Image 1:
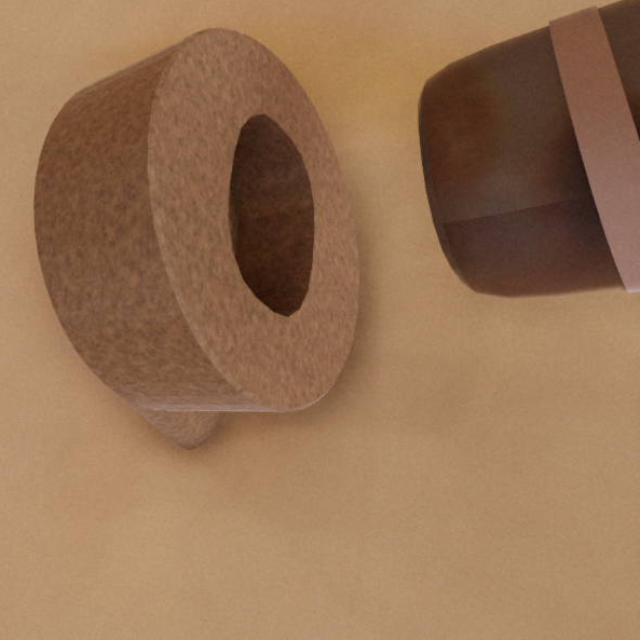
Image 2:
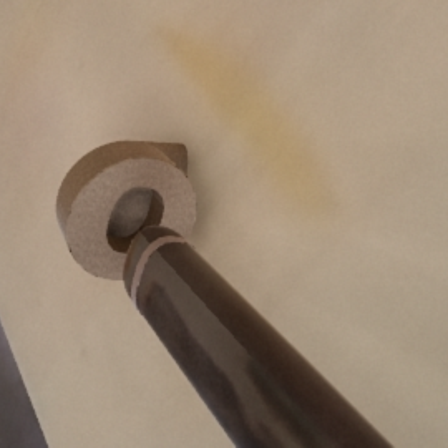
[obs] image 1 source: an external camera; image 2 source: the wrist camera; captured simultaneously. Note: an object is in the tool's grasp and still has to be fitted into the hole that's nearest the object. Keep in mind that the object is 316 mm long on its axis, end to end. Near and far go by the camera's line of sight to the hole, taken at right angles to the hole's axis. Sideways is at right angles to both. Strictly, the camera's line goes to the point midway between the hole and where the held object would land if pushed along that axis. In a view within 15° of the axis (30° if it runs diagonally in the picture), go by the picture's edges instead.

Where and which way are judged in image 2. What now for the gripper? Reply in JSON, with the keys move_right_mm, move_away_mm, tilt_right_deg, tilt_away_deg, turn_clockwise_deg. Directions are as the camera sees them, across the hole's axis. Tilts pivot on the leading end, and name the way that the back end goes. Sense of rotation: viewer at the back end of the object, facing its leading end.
{"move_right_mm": 4.4, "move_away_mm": -0.7, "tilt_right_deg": -4, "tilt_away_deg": 1, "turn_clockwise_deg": 0}
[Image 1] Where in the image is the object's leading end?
(445, 185)
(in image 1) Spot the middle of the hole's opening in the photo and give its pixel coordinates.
(275, 211)
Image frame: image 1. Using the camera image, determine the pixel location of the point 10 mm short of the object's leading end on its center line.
(538, 162)
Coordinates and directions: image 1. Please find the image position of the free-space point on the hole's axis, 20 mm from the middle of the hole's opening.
(405, 182)
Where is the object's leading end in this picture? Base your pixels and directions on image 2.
(148, 257)
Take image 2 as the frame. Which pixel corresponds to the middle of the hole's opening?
(135, 220)
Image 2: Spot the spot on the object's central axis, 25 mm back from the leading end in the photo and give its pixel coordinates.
(174, 288)
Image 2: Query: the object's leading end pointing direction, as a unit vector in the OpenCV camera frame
[-0.52, -0.23, 0.82]
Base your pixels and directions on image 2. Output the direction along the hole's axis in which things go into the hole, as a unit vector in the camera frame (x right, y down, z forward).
[-0.48, -0.28, 0.83]
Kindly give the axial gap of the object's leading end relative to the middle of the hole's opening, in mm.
26 mm
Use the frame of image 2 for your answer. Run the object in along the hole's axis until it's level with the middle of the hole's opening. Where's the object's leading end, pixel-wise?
(128, 227)
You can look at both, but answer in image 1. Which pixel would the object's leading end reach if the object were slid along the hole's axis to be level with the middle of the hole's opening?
(264, 223)
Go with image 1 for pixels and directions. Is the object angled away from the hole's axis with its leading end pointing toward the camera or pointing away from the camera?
toward
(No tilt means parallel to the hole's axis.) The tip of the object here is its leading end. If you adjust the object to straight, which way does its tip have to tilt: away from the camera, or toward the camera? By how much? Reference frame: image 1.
Away from the camera, 3.5 degrees
